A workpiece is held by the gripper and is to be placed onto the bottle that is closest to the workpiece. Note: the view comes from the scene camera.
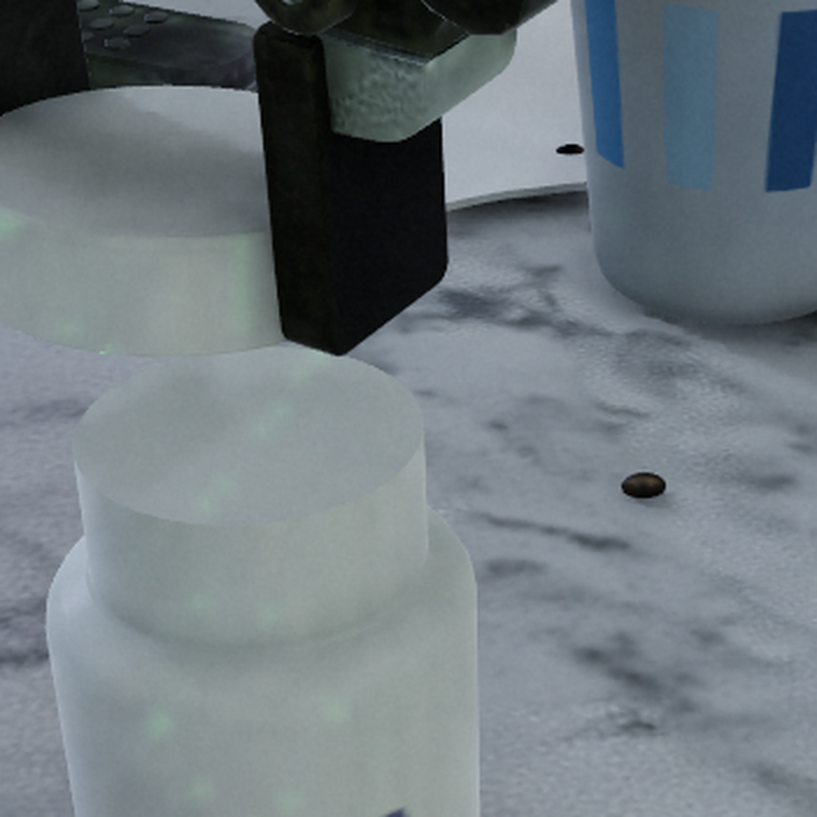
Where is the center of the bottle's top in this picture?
(251, 428)
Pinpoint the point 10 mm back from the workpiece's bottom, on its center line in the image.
(175, 184)
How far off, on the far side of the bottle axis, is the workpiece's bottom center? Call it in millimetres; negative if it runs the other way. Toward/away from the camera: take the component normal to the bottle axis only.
+4
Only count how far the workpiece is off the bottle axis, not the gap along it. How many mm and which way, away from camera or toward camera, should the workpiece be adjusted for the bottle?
4 mm toward the camera.
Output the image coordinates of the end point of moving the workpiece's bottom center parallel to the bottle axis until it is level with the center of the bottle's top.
(193, 416)
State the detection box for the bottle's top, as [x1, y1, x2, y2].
[72, 345, 423, 524]
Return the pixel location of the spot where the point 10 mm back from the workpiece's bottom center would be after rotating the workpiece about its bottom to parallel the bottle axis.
(170, 185)
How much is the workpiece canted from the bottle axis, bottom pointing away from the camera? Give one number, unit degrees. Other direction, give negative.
-2
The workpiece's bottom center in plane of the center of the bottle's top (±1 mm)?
no
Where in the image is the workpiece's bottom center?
(178, 265)
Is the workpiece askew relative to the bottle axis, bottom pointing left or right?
left
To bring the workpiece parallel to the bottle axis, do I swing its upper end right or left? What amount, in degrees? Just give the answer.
left, 3°
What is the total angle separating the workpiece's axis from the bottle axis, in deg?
4°
